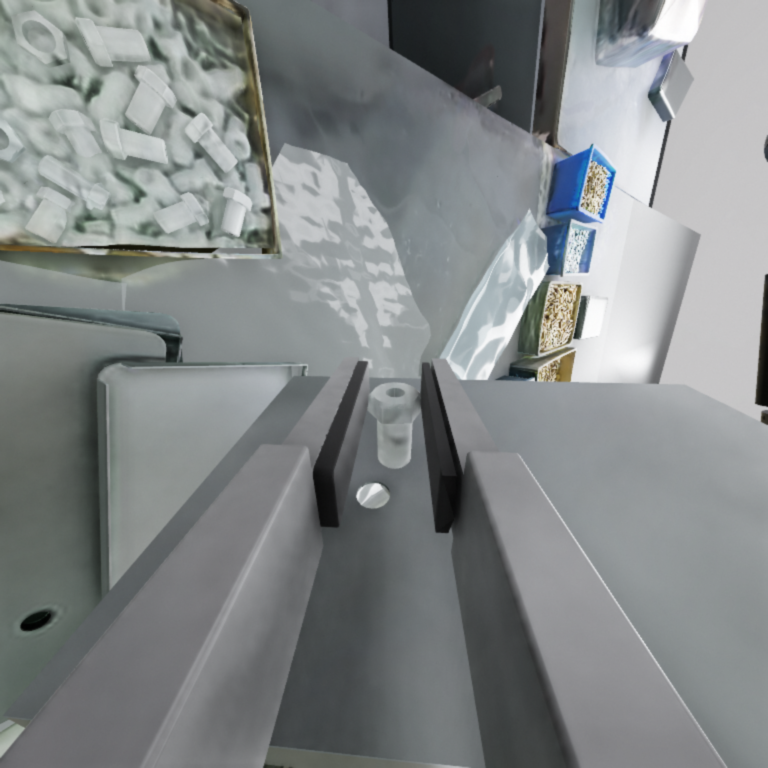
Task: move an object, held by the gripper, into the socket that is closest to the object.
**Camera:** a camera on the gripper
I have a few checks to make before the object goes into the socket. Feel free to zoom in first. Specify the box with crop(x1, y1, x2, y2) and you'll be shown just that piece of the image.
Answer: crop(310, 360, 480, 530)
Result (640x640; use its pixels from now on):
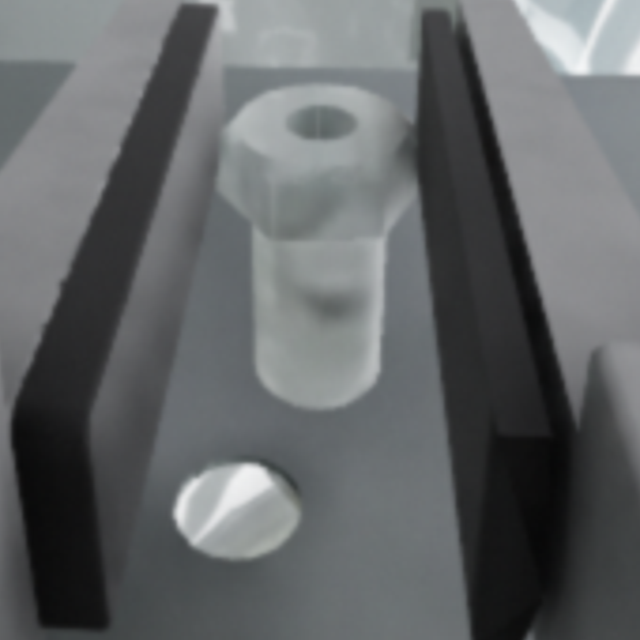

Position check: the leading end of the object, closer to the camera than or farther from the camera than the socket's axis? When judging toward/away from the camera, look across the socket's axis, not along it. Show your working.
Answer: Leading end at (317, 369), socket at (238, 505)
Gap along the axis ≈ 11.4 mm
Pushed straight in, it lands at (316, 462)
Its miss has a component of 42.2 px farther from the camera
Scale that way ≈ 8.61 px/mm
Offset = 42.2 / 8.61 = 4.9 mm
Answer: Farther

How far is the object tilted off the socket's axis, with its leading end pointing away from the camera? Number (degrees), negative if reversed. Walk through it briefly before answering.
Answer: If it were straight, the object would be seen about 48° from end-on
It's seen about 48° from end-on
Its rear end leans 48 - 48 = 0°
Answer: 0

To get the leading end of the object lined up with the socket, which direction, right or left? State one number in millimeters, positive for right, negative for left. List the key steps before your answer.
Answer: Leading end at (317, 369), socket at (238, 505)
Gap along the axis ≈ 11.4 mm
Pushed straight in, it lands at (316, 462)
Its miss has a component of 78.3 px right
Scale that way ≈ 10.85 px/mm
Offset = 78.3 / 10.85 = 7.2 mm
Answer: -7.2
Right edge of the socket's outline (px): (301, 504)
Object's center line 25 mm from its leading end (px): (321, 122)
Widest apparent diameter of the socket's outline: 126 px
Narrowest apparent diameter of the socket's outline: 102 px
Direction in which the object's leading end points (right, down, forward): [0.00, 0.89, 0.45]
